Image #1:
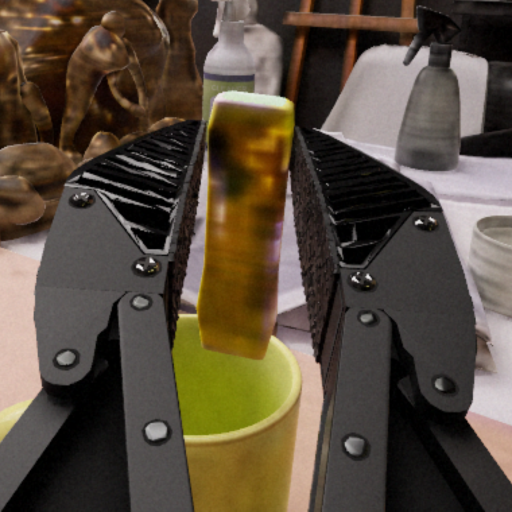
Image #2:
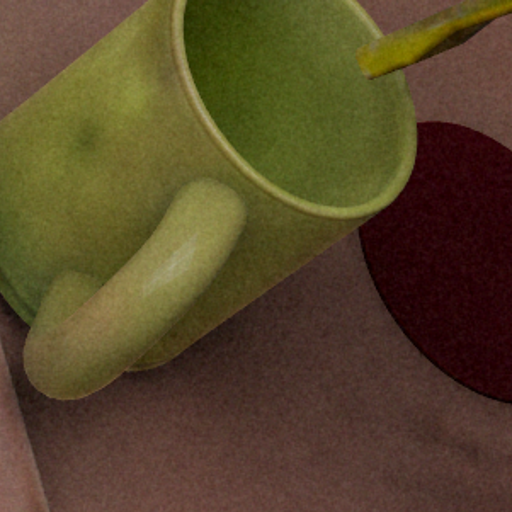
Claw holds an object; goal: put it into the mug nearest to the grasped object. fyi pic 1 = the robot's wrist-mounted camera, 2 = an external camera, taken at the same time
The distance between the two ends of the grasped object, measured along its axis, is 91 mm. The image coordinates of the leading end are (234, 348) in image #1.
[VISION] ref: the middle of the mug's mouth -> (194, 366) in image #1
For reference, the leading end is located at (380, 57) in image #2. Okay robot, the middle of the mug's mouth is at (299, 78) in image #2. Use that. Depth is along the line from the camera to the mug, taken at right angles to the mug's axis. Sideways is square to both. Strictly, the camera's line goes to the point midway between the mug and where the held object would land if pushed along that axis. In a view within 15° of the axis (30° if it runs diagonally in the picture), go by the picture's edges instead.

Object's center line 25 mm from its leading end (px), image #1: (238, 292)
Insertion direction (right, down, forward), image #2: [-0.61, 0.43, 0.66]
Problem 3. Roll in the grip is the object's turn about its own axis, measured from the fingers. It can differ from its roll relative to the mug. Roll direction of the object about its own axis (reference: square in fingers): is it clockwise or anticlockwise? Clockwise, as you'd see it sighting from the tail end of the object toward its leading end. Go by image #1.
Clockwise
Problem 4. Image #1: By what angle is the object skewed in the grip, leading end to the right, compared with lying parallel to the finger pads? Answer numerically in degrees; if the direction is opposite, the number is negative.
1.0
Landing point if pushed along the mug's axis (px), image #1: (232, 382)
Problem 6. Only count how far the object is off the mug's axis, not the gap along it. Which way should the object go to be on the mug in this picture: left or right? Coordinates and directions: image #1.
left
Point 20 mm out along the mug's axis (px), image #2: (348, 40)
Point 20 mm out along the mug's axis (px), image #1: (195, 317)
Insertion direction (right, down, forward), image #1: [-0.04, 0.95, 0.31]
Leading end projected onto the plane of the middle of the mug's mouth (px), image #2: (346, 82)
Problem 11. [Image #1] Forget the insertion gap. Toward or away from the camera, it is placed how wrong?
Too much toward the camera
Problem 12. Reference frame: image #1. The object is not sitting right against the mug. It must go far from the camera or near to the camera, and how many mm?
Far from the camera, by 9 mm.
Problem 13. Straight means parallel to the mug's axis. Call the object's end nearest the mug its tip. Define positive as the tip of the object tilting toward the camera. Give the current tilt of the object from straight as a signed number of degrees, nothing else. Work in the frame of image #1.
-12.4
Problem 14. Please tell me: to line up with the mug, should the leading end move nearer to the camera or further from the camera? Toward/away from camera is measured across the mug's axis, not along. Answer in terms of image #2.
Nearer
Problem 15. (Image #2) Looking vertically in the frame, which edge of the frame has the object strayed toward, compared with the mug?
The bottom edge
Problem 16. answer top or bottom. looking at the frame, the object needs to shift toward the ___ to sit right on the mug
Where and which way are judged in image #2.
top
